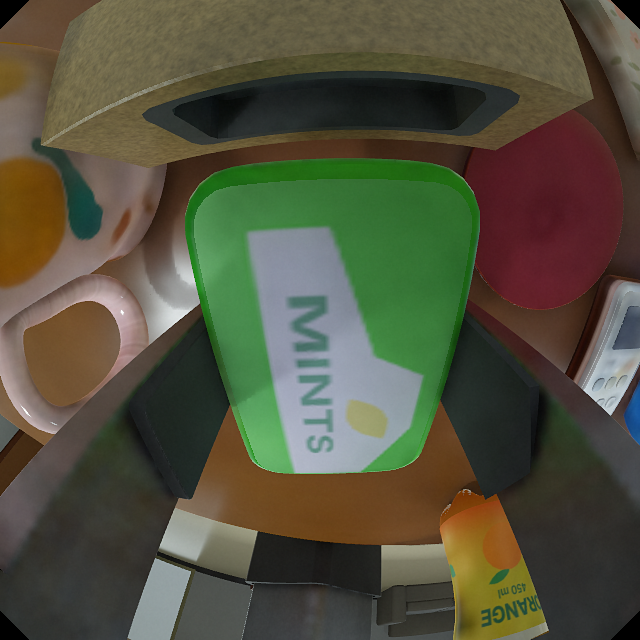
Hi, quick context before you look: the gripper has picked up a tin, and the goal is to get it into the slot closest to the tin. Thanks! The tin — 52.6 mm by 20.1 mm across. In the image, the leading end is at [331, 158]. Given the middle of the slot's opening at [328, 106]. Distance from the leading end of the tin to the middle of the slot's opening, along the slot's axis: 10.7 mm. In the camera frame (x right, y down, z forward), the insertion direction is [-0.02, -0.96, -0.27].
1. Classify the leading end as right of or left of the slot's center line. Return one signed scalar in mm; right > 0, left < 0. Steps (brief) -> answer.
Leading end at [331, 158], slot at [328, 106]
Gap along the axis ≈ 10.7 mm
Pushed straight in, it lands at [329, 106]
Its miss has a component of 1.6 px right
Scale that way ≈ 5.45 px/mm
Offset = 1.6 / 5.45 = 0.3 mm
Final answer: +0.3
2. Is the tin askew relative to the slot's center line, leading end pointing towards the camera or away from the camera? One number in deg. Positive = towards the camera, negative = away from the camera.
+16
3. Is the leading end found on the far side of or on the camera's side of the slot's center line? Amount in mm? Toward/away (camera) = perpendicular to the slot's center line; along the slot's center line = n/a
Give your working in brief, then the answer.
Leading end at [331, 158], slot at [328, 106]
Gap along the axis ≈ 10.7 mm
Pushed straight in, it lands at [329, 106]
Its miss has a component of 0.1 px away from the camera
Scale that way ≈ 2.14 px/mm
Offset = 0.1 / 2.14 = 0.0 mm
Final answer: 0.0 mm
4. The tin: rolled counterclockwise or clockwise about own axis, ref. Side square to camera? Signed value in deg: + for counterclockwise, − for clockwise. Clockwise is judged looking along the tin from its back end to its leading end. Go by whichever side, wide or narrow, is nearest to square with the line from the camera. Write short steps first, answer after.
Across its leading end, its midline runs from [217, 168] to [443, 163]
Square to the camera, that would run from [218, 168] to [444, 164]
So it's rolled about 1° clockwise
Final answer: -1
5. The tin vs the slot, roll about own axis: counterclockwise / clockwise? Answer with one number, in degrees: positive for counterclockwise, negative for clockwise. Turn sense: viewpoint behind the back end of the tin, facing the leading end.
-5
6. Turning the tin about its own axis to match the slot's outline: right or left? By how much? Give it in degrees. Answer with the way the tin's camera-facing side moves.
left, 5 deg
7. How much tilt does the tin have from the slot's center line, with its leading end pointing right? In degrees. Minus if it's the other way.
0
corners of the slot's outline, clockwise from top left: [164, 109], [493, 92], [453, 132], [216, 140]
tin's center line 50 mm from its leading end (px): [334, 374]
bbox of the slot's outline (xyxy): [164, 92, 493, 140]
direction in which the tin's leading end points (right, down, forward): [-0.04, -0.85, -0.52]
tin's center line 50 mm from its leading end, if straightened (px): [334, 411]
